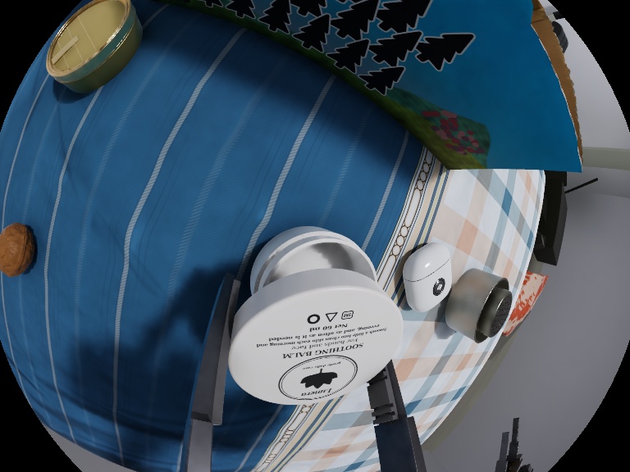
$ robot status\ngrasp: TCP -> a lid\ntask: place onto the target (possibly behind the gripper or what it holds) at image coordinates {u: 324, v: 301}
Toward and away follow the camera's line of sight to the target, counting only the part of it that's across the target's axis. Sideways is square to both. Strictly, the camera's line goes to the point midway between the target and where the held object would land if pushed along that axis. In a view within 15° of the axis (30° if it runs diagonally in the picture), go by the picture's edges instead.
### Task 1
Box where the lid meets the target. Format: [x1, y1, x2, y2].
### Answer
[120, 150, 430, 460]
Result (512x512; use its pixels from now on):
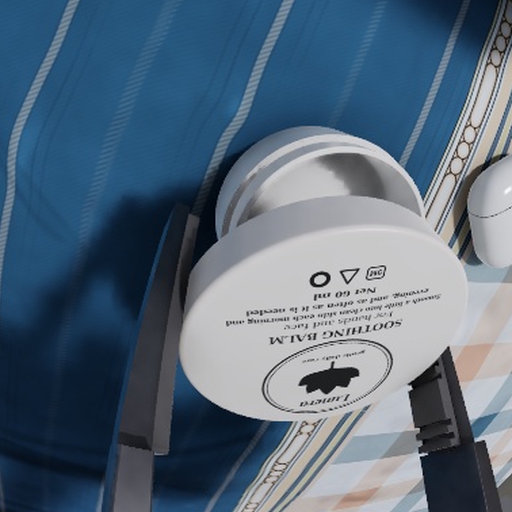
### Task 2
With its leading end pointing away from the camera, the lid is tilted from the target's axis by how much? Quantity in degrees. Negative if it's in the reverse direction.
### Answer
-7
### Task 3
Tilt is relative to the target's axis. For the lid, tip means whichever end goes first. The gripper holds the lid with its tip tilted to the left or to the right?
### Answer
The tip is tilted to the right.
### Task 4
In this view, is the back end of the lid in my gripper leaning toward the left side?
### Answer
Yes
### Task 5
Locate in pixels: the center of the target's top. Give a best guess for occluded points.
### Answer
(338, 251)
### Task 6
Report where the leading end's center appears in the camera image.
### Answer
(321, 315)
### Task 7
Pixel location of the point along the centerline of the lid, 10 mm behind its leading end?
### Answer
(332, 345)
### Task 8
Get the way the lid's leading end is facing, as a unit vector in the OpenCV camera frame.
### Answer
[-0.25, -0.35, 0.90]
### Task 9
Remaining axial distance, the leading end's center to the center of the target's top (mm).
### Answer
22.1 mm
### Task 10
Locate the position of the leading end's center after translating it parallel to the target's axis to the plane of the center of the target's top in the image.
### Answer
(296, 274)
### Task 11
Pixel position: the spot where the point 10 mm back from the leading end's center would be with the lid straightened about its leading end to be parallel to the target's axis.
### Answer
(336, 338)
